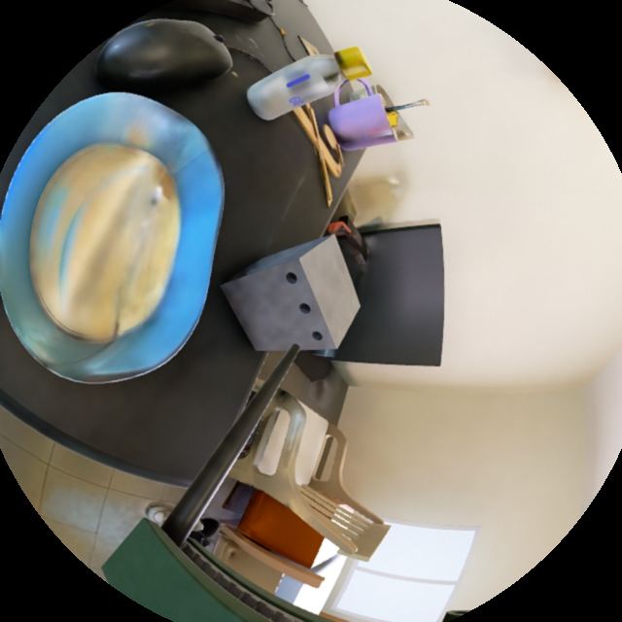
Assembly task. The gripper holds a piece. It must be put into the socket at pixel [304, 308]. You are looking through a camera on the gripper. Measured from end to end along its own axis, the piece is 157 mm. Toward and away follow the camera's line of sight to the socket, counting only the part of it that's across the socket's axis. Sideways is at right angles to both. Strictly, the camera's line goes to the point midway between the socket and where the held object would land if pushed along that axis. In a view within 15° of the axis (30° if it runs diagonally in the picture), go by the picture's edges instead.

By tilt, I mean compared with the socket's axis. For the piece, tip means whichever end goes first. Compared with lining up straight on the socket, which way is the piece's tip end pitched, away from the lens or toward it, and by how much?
Away from the lens, 4°
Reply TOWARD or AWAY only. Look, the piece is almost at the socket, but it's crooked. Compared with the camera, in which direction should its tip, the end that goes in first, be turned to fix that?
TOWARD
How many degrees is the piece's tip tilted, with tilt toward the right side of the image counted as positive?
-3°
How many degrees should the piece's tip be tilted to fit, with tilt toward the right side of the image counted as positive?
3°
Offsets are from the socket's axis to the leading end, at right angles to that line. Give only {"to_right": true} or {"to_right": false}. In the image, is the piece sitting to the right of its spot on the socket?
{"to_right": true}
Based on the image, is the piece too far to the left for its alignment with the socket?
No
